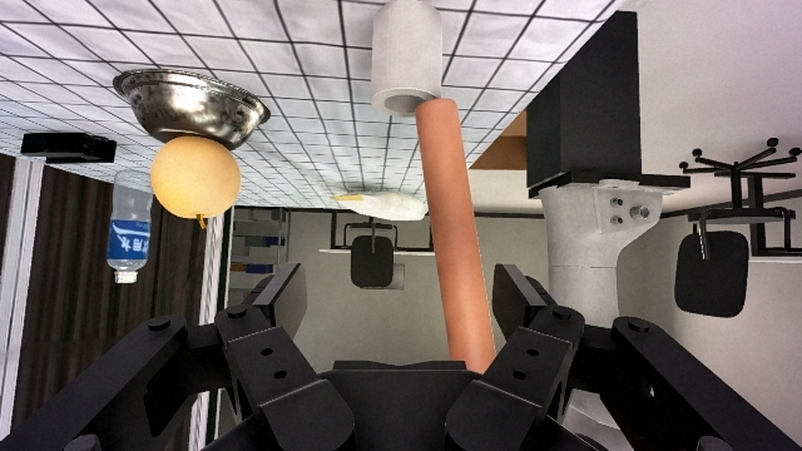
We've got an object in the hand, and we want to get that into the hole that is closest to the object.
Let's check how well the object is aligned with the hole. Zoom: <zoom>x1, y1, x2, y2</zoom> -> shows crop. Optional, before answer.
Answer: <zoom>350, 50, 560, 260</zoom>
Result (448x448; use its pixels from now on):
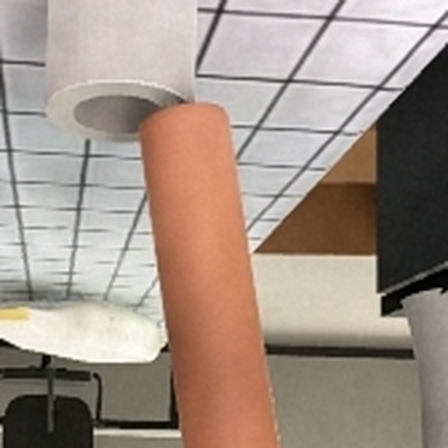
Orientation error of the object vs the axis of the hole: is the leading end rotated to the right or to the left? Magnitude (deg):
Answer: 9.8° left
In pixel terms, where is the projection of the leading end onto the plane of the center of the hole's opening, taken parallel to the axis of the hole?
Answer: (182, 110)
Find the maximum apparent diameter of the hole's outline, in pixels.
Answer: 94
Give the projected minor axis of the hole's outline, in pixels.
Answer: 38
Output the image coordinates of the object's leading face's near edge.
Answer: (184, 100)
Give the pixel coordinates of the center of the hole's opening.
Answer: (119, 115)
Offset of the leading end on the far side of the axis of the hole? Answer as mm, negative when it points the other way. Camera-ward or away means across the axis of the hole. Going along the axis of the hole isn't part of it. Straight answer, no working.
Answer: -4.0
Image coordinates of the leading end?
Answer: (182, 119)
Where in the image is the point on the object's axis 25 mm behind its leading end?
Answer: (195, 205)
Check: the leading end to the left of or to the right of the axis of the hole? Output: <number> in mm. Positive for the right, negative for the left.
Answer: 18.1
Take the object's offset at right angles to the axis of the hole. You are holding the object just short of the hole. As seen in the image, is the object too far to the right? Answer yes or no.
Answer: Yes
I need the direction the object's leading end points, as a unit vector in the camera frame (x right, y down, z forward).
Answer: [-0.14, -0.99, 0.07]
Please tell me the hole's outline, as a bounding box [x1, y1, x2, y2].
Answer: [72, 94, 166, 133]
